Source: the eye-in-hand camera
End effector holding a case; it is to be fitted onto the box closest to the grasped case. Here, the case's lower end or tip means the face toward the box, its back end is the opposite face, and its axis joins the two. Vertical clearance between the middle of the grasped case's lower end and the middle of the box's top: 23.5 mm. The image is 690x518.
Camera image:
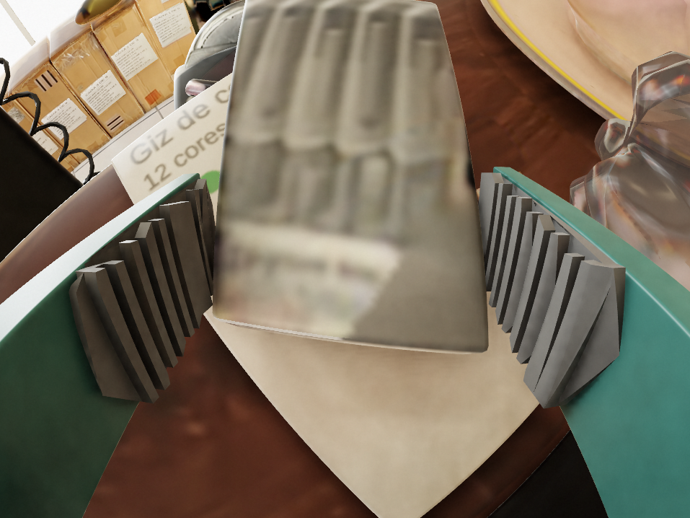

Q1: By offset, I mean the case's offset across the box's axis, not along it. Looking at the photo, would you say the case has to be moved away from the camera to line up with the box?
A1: No
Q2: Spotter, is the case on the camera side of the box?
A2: No
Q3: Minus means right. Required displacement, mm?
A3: 15.1 mm
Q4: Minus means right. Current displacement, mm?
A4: -15.1 mm
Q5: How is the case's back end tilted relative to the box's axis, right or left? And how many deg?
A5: 2° left
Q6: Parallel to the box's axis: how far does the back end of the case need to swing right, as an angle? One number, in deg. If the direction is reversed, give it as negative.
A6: +2
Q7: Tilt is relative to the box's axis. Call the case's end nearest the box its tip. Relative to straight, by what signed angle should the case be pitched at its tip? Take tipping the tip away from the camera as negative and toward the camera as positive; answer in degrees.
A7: +11°
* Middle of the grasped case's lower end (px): [347, 161]
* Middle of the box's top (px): [306, 239]
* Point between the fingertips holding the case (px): [347, 221]
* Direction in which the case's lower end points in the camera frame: [0.07, 0.20, 0.98]
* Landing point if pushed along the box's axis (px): [349, 203]
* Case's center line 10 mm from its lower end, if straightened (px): [346, 137]
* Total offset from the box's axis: 18.1 mm
